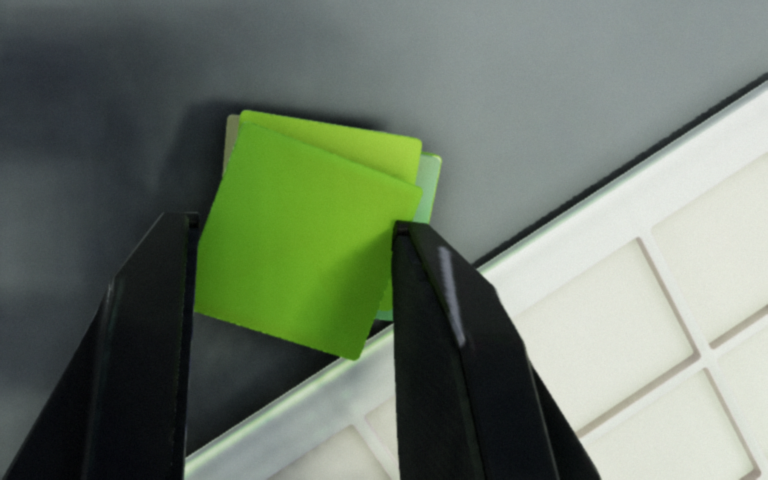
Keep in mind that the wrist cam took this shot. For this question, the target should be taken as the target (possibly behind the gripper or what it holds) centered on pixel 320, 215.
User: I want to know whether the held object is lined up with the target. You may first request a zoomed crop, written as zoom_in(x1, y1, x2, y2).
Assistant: zoom_in(70, 0, 540, 470)
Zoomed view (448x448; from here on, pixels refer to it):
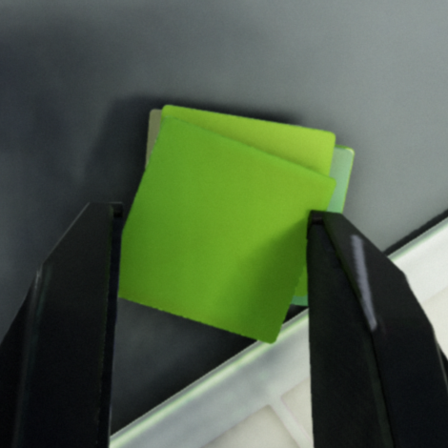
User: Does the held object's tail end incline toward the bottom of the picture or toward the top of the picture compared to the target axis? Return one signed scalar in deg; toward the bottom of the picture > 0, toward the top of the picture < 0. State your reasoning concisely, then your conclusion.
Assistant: Leading end at (220, 231)
10 mm back along its center line: (228, 243)
If it were straight, that would be at (226, 246)
The difference has a component of 3.2 px toward the top of the picture
At about 7.17 px/mm, that's 3.2 / 7.17 = 0.4 mm
Its tail end leans asin(0.4 / 10) = 2° that way, so its leading end points toward the bottom of the picture
Answer: -2
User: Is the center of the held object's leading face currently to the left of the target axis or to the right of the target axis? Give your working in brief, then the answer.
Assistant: Leading end at (220, 231), target at (238, 205)
Gap along the axis ≈ 4.1 mm
Pushed straight on, it lands at (217, 225)
Its miss has a component of 20.9 px to the left
Scale that way ≈ 6.5 px/mm
Offset = 20.9 / 6.5 = 3.2 mm
Answer: left
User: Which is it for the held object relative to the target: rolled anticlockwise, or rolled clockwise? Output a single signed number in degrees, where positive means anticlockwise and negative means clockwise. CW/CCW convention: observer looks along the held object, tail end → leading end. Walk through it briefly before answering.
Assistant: Across its leading end, its midline runs from (189, 313) to (251, 146)
Matched to the target, that would run from (207, 317) to (233, 141)
So it's rolled about 12° clockwise
Answer: -12
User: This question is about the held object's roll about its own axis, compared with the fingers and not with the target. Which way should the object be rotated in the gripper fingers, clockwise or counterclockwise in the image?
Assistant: Counterclockwise
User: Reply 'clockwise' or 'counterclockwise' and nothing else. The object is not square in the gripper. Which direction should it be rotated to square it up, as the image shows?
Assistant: counterclockwise
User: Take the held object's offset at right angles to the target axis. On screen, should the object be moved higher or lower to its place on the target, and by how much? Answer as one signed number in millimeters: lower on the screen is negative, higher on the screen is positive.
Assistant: +3.0 mm
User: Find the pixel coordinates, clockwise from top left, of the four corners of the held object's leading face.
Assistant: (165, 113), (332, 177), (270, 339), (102, 286)
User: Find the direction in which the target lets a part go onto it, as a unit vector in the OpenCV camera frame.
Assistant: [-0.18, -0.21, 0.96]
